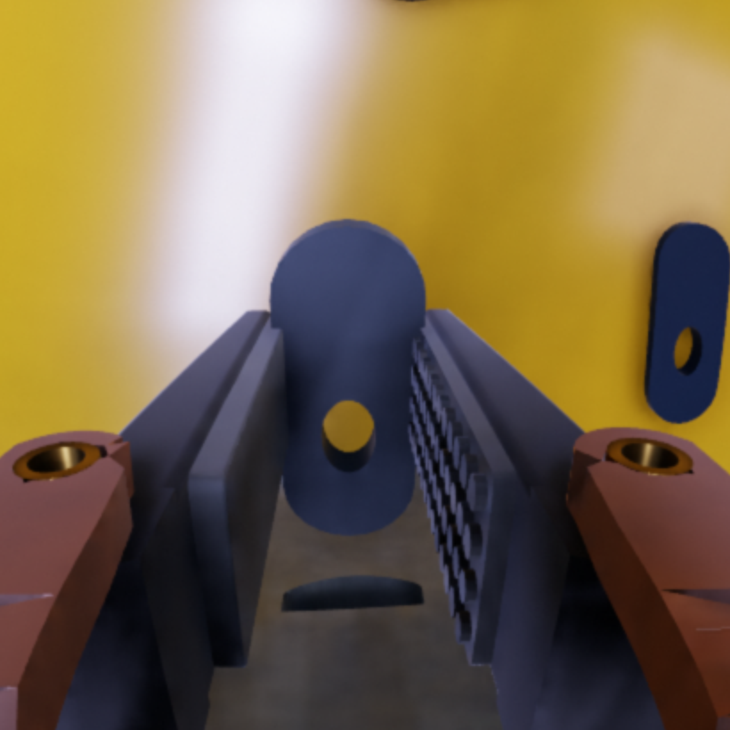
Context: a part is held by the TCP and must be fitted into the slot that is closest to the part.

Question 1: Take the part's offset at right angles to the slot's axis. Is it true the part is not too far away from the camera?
No

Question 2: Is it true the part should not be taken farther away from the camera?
Yes

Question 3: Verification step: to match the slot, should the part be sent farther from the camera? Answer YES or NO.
NO

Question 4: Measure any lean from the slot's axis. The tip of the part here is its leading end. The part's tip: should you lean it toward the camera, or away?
toward

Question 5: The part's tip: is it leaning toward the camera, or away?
away

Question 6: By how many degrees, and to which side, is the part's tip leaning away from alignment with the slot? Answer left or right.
3 degrees, left

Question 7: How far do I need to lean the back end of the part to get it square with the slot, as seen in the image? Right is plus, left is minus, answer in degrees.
-3°

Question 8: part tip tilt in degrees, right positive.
-3
